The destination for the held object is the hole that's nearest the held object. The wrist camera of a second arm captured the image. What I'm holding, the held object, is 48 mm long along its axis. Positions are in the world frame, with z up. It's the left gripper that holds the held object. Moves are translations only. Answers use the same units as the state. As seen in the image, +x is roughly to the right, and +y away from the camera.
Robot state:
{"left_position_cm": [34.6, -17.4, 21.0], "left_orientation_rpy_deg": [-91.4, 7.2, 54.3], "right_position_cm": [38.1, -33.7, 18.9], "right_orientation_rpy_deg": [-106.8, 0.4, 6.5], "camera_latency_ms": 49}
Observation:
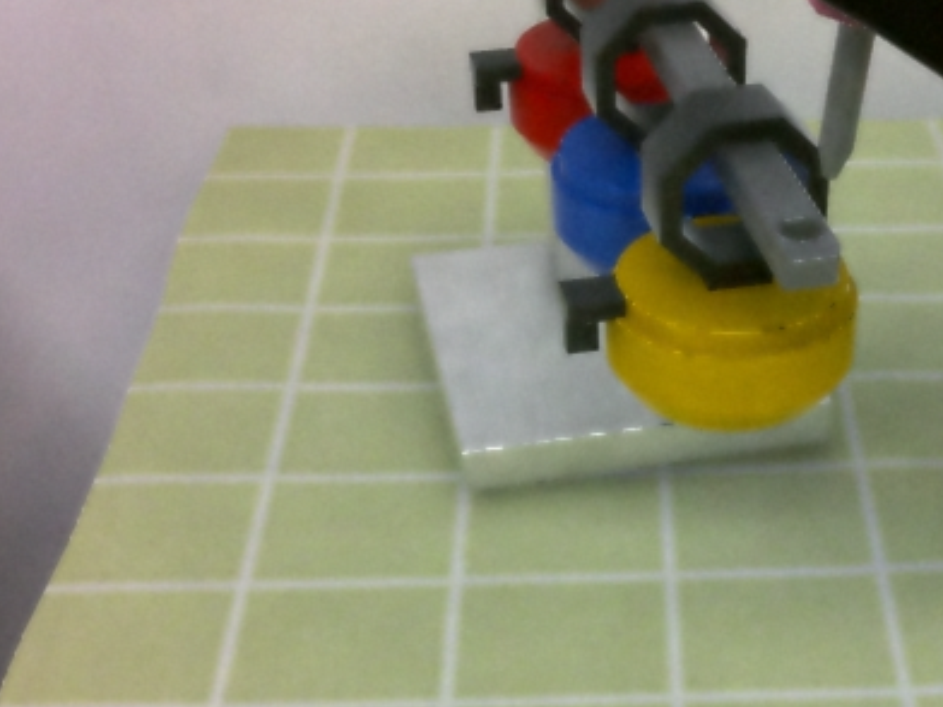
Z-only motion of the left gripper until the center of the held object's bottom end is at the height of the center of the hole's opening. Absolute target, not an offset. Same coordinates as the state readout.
[34.6, -17.4, 20.1]
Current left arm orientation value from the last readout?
[-91.4, 7.2, 54.3]
